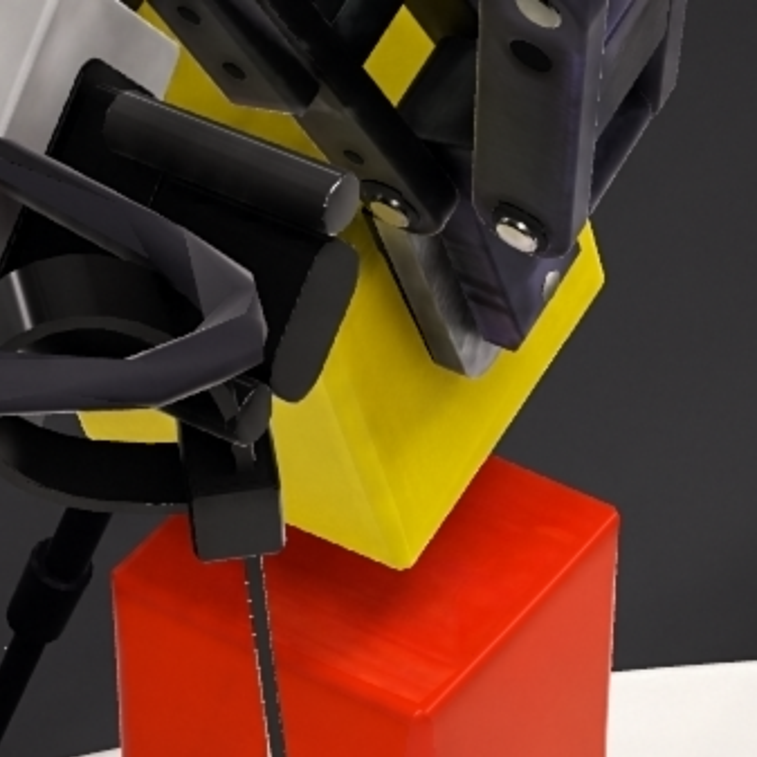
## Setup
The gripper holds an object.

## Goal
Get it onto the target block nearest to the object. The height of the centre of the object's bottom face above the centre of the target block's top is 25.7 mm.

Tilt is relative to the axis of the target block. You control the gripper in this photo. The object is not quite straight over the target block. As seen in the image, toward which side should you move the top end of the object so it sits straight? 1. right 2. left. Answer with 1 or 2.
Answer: 1
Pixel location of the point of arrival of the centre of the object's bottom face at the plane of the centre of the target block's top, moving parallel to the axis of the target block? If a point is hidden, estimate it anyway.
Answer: (347, 513)
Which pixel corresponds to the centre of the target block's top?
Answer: (367, 536)
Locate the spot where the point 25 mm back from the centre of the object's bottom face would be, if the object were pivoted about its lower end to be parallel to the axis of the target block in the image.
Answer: (344, 200)
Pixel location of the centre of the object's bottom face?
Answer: (345, 359)
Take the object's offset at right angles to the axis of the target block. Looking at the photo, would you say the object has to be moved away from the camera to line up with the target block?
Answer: No
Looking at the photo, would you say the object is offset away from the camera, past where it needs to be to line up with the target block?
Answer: Yes
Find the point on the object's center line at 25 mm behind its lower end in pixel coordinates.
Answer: (304, 242)
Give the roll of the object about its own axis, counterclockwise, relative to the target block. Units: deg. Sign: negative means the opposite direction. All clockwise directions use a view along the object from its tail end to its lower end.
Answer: 0
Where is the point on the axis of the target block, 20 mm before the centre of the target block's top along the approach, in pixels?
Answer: (366, 417)
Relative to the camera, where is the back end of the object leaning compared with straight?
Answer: Toward the camera
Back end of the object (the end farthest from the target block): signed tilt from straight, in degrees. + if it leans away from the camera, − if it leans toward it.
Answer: -16°
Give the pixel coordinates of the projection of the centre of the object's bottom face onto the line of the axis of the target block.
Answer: (366, 381)
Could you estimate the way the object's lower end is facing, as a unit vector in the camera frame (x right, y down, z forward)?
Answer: [0.17, 0.54, 0.83]
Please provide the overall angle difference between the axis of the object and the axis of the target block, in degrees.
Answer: 20°
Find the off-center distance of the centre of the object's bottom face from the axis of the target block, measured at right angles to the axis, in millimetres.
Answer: 5.3 mm
